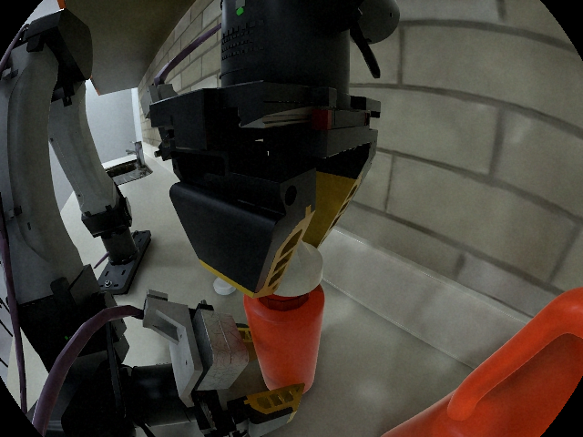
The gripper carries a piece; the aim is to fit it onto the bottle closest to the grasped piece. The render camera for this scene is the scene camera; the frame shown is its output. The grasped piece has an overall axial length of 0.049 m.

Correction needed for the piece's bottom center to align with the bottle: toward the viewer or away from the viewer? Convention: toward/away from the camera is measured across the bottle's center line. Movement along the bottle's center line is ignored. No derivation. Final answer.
toward

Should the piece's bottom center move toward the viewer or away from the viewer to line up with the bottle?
toward

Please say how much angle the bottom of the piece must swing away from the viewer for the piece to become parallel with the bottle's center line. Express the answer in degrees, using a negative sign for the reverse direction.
-2

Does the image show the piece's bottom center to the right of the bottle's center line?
yes

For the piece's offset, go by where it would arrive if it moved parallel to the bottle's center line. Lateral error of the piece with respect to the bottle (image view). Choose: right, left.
Right

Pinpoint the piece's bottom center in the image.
(289,273)

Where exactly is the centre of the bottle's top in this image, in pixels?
(283,281)

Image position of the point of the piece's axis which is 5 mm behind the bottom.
(289,267)

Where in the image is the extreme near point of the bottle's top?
(283,301)

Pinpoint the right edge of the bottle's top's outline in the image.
(310,280)

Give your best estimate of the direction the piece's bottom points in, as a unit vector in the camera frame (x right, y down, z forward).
[0.02, 0.87, 0.48]

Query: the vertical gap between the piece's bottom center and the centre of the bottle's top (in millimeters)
3.3 mm

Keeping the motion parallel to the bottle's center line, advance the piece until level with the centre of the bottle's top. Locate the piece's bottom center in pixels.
(289,277)

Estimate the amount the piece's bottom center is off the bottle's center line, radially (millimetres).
5.4 mm
